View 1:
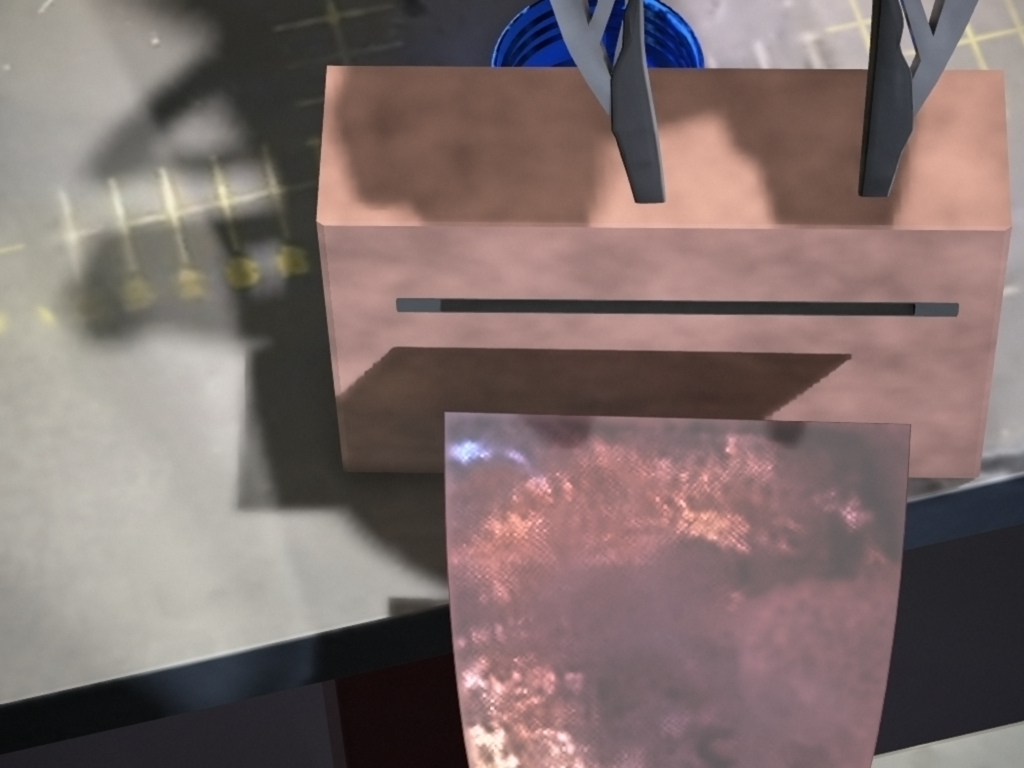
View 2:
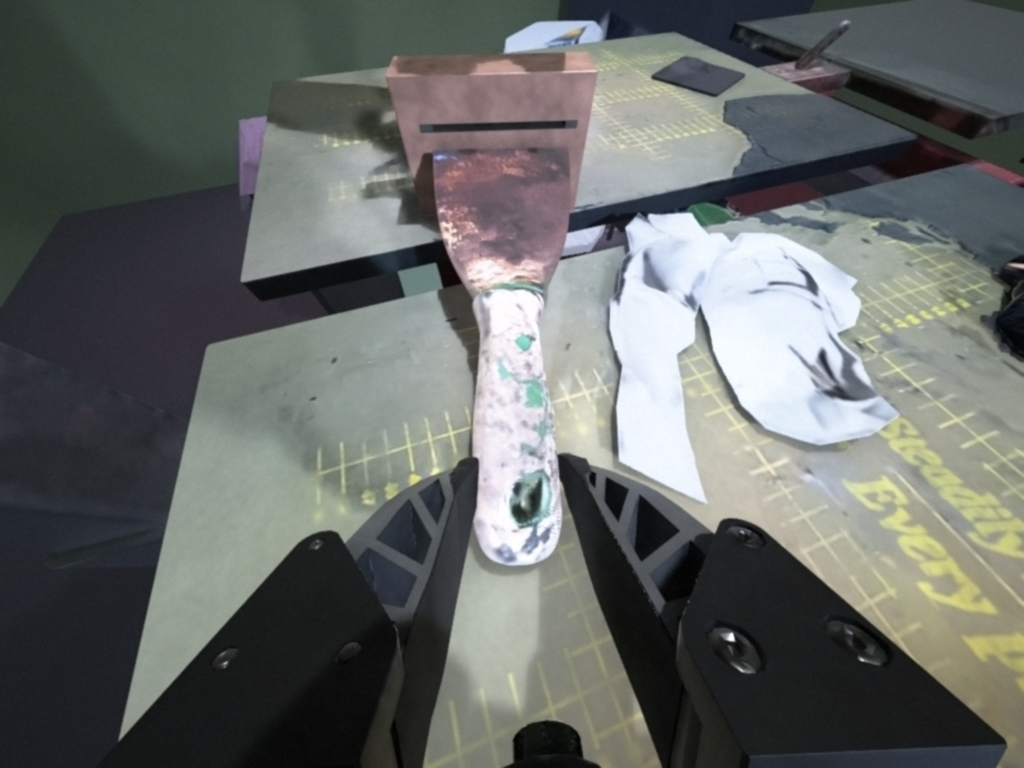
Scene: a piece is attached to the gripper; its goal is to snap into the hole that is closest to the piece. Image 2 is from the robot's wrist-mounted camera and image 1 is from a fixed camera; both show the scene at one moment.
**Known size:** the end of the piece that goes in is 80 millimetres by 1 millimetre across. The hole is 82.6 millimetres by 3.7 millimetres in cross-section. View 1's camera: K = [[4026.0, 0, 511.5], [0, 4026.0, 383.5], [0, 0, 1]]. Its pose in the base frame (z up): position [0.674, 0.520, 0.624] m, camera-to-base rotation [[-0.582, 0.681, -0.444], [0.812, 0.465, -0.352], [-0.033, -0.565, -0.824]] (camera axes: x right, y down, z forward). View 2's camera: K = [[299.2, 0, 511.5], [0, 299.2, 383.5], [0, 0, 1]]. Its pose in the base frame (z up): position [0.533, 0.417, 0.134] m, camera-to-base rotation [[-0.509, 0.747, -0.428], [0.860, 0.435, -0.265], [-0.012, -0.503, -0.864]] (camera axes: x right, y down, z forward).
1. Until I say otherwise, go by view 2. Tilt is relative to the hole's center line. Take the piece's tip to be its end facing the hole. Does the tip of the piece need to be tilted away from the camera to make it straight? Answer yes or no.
yes

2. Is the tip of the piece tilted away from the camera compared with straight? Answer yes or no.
no

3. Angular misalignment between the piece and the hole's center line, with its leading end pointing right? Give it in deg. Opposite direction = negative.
2

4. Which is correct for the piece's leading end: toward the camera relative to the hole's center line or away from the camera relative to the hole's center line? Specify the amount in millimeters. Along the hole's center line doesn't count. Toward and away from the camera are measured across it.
away, 3.3 mm

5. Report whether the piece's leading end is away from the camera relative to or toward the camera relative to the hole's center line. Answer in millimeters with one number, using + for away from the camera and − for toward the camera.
3.3

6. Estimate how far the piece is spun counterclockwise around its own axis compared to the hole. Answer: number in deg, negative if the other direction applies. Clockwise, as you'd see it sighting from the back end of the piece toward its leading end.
0
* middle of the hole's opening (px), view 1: (676, 307)
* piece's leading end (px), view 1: (677, 417)
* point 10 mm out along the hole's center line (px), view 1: (676, 354)
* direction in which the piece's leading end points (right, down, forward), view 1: [0.04, -0.92, 0.40]
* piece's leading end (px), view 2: (501, 148)
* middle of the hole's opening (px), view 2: (499, 126)
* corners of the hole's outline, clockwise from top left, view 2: (431, 124), (565, 120), (565, 128), (432, 132)
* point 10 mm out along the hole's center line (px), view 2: (499, 133)
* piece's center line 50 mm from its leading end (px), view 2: (504, 211)
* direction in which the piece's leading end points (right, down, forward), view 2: [-0.05, -0.94, 0.33]
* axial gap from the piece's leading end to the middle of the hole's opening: 20.9 mm
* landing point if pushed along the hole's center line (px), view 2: (499, 132)
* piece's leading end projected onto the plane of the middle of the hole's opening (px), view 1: (677, 318)

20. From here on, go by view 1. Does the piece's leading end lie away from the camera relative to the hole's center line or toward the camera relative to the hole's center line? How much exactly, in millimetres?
away, 3.2 mm

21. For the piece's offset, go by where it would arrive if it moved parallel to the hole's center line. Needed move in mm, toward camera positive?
3.2 mm
